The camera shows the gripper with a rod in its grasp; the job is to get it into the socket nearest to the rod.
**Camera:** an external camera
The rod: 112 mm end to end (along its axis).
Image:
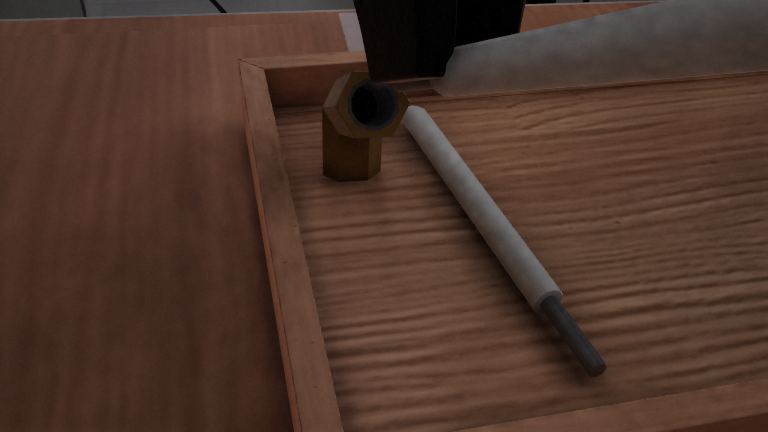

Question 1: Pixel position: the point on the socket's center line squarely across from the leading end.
[387, 103]

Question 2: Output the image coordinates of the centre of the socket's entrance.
[373, 104]

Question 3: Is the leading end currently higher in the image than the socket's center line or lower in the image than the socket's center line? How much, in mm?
4 mm higher

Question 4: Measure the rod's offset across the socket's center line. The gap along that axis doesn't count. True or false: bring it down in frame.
True

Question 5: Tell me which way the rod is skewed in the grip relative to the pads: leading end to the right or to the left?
right

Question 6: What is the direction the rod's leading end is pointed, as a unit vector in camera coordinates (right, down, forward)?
[-0.36, -0.11, 0.93]

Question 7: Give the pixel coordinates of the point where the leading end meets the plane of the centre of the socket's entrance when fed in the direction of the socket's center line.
[384, 84]

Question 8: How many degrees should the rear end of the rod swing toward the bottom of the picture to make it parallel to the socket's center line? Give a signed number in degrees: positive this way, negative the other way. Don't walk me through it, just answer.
1

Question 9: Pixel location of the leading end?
[400, 80]

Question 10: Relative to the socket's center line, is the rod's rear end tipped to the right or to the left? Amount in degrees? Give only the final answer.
12° right

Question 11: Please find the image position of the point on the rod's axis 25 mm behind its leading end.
[456, 72]

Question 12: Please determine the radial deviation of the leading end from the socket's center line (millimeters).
5
